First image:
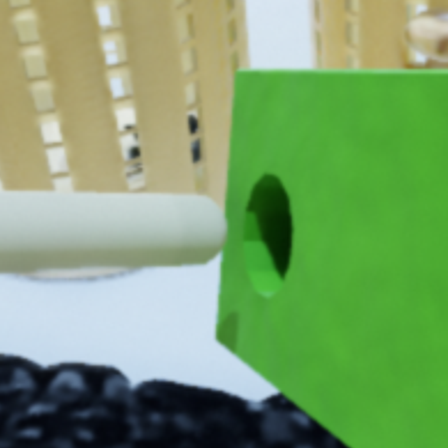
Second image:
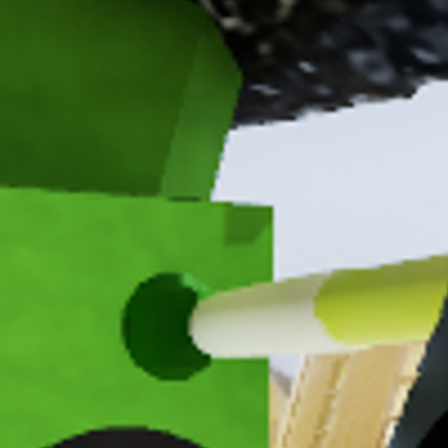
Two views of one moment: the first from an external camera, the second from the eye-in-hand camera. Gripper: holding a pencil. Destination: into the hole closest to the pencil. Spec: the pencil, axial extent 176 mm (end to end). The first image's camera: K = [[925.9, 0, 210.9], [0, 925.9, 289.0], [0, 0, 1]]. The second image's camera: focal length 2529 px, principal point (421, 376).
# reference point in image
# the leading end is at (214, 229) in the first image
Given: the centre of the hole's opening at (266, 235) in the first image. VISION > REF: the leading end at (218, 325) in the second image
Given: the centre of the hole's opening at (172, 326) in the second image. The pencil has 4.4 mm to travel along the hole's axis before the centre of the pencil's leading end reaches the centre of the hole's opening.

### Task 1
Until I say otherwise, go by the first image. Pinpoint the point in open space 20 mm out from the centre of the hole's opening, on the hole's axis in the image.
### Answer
(75, 232)

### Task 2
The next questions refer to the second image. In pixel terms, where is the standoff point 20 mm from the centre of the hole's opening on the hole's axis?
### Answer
(245, 321)

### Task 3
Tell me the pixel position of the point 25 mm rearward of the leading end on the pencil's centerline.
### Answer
(265, 319)

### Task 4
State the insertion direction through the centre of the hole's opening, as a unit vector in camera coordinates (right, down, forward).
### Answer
[-0.48, 0.01, 0.88]

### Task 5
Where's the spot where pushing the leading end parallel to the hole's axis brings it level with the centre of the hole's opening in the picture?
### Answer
(202, 326)

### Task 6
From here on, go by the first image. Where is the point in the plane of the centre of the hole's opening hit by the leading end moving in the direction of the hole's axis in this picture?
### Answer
(252, 230)

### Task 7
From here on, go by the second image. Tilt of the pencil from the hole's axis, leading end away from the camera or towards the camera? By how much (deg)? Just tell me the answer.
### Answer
13 deg away

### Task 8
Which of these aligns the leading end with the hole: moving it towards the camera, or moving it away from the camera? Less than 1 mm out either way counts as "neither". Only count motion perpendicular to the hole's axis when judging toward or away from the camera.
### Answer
towards

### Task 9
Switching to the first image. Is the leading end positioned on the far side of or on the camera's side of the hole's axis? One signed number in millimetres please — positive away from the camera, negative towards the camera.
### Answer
+3.7

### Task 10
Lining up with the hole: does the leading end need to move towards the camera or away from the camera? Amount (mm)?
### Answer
3.7 mm towards
